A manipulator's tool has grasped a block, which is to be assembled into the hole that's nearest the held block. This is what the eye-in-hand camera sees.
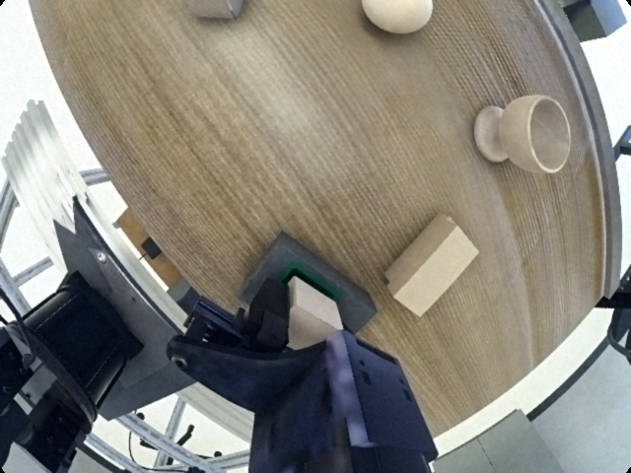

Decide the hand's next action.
Shift the block 2 mm to the far side. Then slide it straight in.
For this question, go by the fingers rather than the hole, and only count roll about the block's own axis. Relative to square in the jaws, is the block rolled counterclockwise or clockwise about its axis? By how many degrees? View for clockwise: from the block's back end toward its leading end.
0 degrees
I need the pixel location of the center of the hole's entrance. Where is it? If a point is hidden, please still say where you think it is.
x=299, y=299
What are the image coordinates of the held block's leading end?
x=300, y=307
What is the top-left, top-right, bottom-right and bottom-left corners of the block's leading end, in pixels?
x=294, y=274, x=337, y=302, x=306, y=336, x=264, y=311
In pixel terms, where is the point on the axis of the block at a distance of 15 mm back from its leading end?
x=301, y=322
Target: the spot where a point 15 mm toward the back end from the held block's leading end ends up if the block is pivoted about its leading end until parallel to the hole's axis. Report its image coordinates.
x=301, y=323
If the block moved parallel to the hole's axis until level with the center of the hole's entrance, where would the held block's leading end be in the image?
x=300, y=296
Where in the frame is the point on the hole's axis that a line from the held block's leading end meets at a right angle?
x=299, y=310
